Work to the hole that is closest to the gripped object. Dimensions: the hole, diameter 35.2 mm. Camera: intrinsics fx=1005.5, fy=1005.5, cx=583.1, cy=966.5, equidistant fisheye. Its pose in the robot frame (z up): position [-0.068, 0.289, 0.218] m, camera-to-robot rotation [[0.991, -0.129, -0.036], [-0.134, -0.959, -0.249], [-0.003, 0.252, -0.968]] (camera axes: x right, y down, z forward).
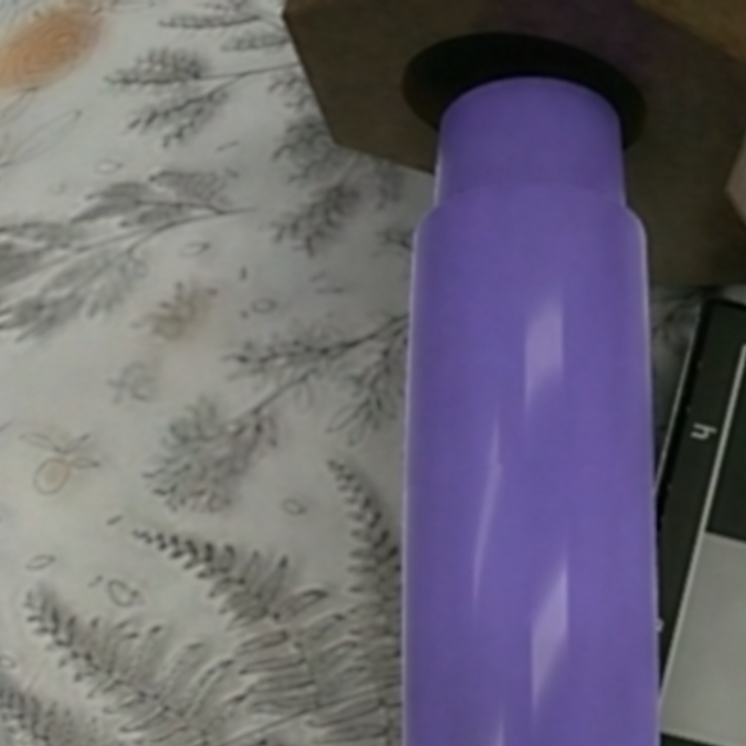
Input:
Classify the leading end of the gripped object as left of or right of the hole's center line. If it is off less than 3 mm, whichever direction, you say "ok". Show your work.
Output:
Leading end at (530, 121), hole at (523, 102)
Gap along the axis ≈ 3.1 mm
Pushed straight in, it lands at (534, 105)
Its miss has a component of 11.1 px right
Scale that way ≈ 7.11 px/mm
Offset = 11.1 / 7.11 = 1.6 mm
Final answer: ok

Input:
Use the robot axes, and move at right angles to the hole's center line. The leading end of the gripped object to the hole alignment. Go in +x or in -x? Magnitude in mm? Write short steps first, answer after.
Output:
Move right ≈ -1.6 mm, along [0.93, -0.31, -0.18]
Move away from the camera ≈ -0.1 mm, along [-0.17, 0.06, -0.98]
x: -1.6 × 0.93 + -0.1 × -0.17 = -1.5 mm
Final answer: -x, 1.5 mm

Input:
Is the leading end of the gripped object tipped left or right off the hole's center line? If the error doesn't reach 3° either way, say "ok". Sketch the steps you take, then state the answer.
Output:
Leading end at (530, 121)
50 mm back along its center line: (528, 431)
If it were straight, that would be at (455, 430)
The difference has a component of 70.8 px right
At about 7.7 px/mm, that's 70.8 / 7.7 = 9.2 mm
Its rear end leans asin(9.2 / 50) = 11° that way, so its leading end points left
Final answer: left

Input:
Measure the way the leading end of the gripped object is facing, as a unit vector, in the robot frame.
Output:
[0.13, 0.99, -0.02]

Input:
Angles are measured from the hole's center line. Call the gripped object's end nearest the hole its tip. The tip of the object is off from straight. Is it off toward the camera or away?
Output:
away

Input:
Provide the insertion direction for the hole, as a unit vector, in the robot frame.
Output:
[0.31, 0.95, 0.00]
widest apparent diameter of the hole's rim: 250 px
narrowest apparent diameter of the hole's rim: 124 px
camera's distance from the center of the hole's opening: 15.9 cm
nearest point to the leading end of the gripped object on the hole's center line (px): (519, 118)
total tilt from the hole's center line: 11°
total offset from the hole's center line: 1.6 mm
